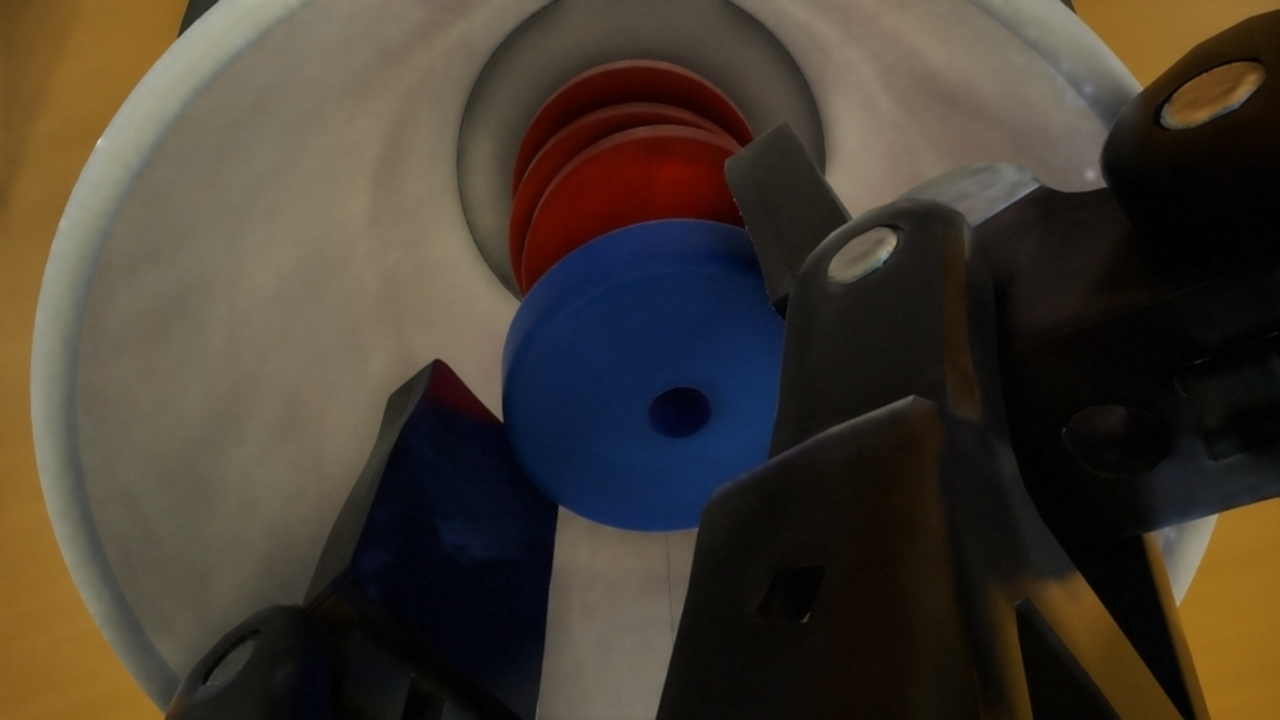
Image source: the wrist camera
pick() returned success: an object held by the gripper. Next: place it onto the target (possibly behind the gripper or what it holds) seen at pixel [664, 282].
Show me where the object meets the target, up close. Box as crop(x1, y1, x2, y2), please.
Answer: crop(310, 0, 950, 640)
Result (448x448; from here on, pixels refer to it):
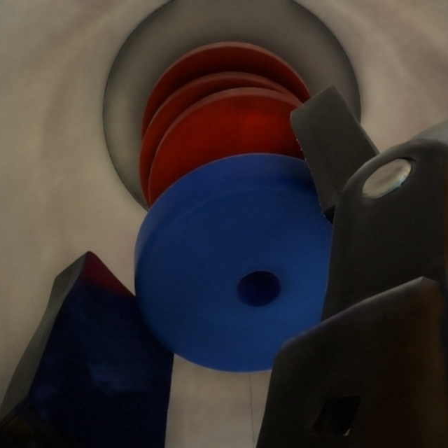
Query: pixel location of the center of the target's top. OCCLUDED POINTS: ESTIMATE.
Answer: (248, 197)
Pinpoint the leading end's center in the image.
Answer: (249, 251)
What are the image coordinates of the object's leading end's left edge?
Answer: (134, 264)
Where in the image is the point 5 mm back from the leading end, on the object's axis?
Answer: (254, 270)
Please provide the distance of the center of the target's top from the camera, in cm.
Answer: 13.6 cm
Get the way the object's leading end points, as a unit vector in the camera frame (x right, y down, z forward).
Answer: [-0.12, -0.58, 0.81]
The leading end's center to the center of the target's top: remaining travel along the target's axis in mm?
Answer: 19.4 mm
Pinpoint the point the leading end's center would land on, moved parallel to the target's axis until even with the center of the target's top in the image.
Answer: (247, 208)
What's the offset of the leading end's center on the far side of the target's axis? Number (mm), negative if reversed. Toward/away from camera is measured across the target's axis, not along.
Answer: 2.2
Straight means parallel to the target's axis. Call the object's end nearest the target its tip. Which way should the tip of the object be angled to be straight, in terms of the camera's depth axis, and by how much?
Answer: Away from the camera, 12.3°
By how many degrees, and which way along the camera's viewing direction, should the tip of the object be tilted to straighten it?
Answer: 12.3° away from the camera
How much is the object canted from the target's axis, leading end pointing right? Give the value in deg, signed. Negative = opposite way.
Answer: -6.7
